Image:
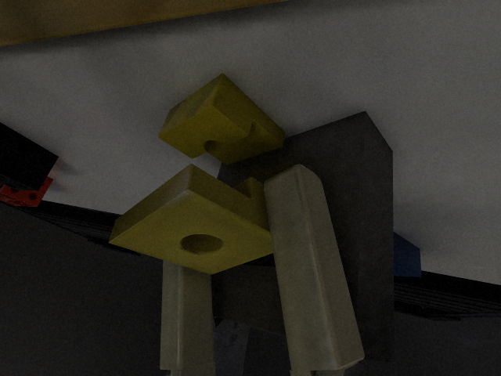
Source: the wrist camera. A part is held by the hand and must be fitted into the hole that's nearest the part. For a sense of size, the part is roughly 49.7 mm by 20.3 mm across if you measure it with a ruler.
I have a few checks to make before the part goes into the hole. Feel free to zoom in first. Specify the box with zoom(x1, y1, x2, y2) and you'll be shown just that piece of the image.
zoom(60, 96, 340, 376)
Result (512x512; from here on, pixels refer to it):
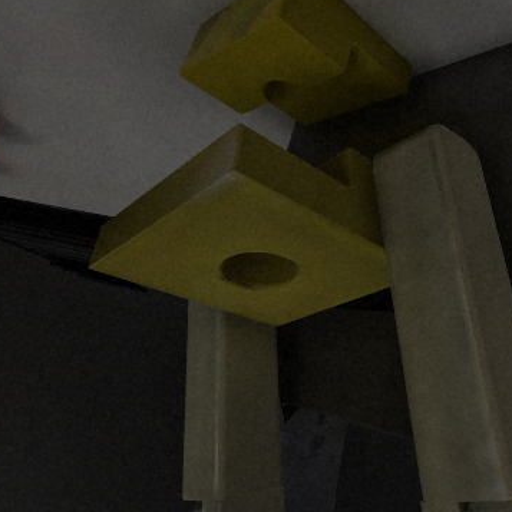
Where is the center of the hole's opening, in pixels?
(379, 270)
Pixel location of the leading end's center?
(344, 264)
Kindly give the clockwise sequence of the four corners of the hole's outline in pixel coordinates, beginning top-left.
(325, 237), (467, 227), (456, 316), (308, 306)
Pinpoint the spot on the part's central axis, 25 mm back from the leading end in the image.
(267, 229)
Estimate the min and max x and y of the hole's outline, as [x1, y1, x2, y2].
[308, 227, 467, 316]
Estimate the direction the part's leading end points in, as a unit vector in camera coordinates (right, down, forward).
[0.68, 0.43, 0.59]
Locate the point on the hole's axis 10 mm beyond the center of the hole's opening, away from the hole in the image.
(355, 258)
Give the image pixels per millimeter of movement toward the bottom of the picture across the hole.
3.8
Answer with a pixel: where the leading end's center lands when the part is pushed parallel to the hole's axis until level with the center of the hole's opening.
(376, 279)
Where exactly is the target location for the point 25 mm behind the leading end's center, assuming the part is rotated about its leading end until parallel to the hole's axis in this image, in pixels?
(267, 228)
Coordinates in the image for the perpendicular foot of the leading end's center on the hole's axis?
(348, 255)
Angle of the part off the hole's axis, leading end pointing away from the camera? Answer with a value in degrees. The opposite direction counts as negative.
-0.4
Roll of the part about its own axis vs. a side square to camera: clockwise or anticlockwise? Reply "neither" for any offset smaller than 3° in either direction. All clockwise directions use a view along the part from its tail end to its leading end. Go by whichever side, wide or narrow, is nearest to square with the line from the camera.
Anticlockwise
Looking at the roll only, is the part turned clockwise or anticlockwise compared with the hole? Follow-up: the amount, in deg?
17.3° anticlockwise
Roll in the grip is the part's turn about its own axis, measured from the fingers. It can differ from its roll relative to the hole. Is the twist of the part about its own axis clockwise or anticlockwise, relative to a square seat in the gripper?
Anticlockwise
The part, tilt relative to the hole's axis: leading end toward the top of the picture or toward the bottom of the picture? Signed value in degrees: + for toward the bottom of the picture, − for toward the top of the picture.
-0.4
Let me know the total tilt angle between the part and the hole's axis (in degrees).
0.6
